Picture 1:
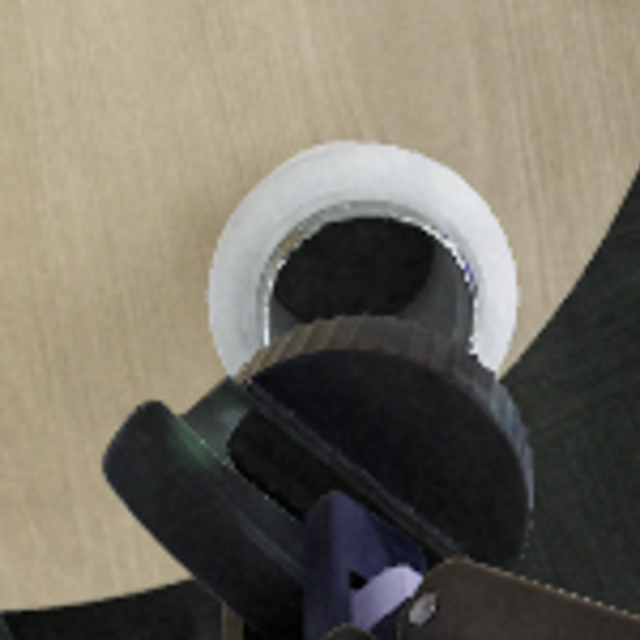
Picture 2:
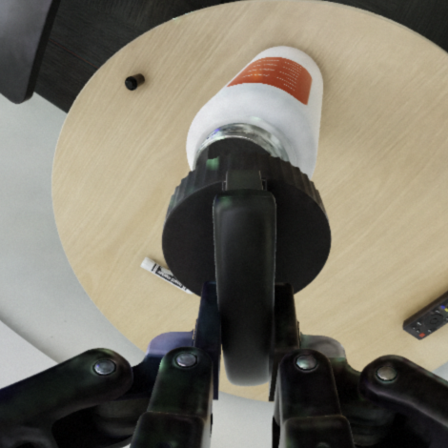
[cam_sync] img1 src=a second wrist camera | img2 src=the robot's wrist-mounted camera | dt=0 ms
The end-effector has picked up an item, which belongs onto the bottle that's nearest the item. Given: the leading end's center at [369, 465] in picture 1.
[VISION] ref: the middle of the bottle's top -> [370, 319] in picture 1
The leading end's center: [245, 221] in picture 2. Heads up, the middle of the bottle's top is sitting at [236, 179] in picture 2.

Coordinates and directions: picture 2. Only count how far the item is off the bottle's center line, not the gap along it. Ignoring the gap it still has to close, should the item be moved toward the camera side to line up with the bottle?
No
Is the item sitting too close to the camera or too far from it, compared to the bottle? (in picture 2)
Too close
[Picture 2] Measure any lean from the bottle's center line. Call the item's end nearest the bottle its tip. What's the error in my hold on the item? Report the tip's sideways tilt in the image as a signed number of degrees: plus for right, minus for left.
-13°
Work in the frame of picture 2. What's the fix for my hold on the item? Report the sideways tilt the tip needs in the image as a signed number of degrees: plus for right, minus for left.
13°
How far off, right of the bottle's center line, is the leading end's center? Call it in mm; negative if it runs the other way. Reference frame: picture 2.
+13
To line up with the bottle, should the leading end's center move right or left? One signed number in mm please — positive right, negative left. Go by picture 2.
-13
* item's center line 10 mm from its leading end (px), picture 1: [363, 486]
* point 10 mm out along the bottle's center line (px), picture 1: [372, 325]
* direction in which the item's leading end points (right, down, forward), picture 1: [0.10, -0.19, 0.98]
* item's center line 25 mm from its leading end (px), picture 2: [246, 257]
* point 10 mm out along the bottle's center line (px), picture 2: [232, 187]
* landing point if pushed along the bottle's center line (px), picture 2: [268, 163]
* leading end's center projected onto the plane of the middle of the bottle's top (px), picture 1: [357, 402]
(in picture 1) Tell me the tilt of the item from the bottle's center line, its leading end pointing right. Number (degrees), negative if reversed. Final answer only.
+9
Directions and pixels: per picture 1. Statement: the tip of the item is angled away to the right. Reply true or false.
true
